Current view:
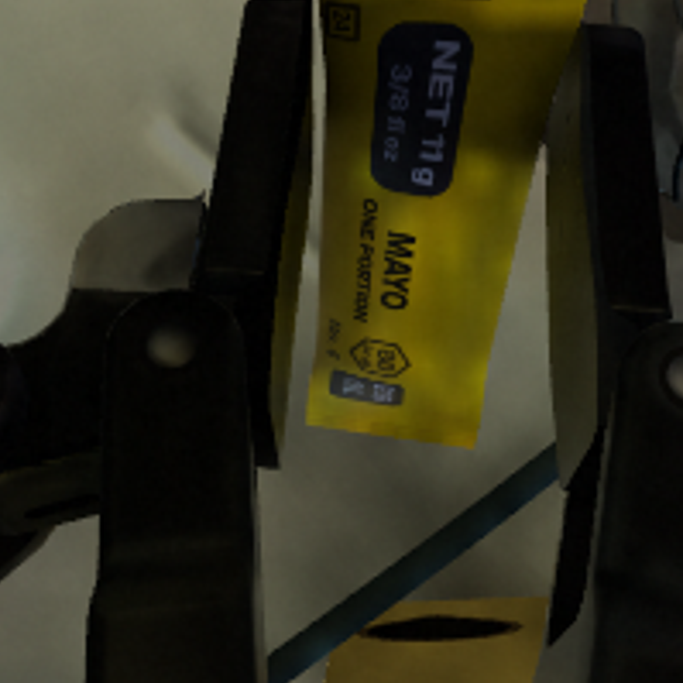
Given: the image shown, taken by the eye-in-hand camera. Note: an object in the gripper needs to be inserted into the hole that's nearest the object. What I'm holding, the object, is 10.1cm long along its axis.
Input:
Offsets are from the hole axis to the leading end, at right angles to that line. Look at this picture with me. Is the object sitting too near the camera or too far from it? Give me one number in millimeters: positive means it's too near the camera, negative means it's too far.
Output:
+3 mm
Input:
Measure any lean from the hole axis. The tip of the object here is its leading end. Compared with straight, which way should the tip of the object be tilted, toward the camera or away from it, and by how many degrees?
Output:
Toward the camera, 19°
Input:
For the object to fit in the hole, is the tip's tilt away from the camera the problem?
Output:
Yes
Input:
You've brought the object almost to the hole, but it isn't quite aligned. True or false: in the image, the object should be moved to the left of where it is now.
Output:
True
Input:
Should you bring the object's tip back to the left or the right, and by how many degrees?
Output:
The right, 15°
